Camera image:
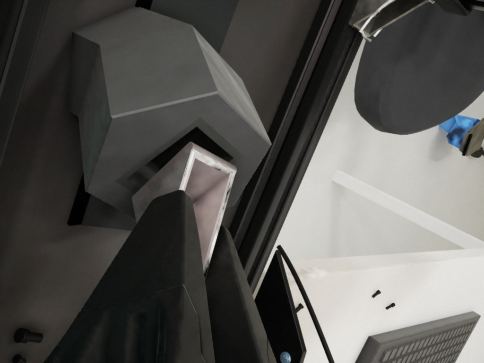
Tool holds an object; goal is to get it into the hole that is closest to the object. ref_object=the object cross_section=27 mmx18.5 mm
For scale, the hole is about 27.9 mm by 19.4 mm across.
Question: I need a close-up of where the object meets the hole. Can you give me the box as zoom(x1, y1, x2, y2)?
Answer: zoom(80, 80, 310, 310)
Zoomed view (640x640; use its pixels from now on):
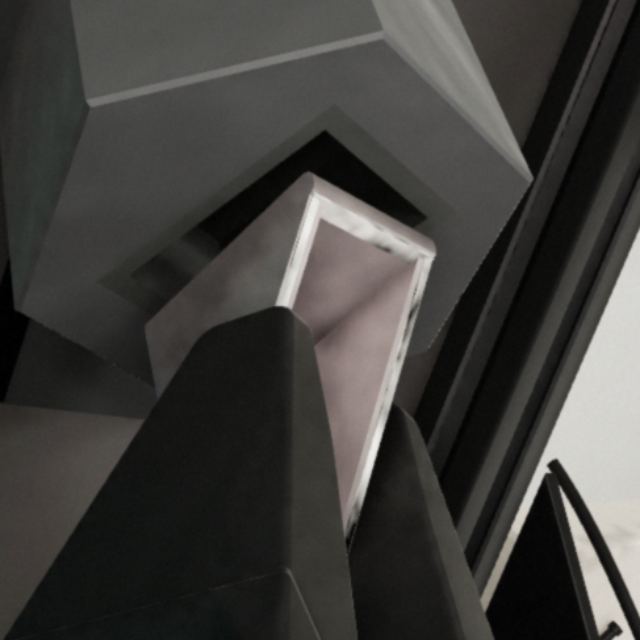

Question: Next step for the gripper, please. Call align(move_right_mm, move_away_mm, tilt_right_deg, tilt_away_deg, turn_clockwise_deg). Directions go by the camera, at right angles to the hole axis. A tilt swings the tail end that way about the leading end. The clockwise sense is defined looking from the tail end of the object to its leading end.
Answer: align(0.2, -0.1, 0, 0, 9)

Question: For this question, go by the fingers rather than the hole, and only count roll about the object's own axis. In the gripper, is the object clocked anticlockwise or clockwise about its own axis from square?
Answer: anticlockwise
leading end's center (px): (288, 280)
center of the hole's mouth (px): (281, 246)
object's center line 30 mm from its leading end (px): (352, 504)
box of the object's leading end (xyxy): [143, 167, 430, 377]
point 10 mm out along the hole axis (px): (298, 311)
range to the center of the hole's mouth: 15.5 cm
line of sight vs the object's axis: 48°
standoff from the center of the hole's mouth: 5 mm
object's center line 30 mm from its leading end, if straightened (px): (349, 504)
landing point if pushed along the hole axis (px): (279, 247)
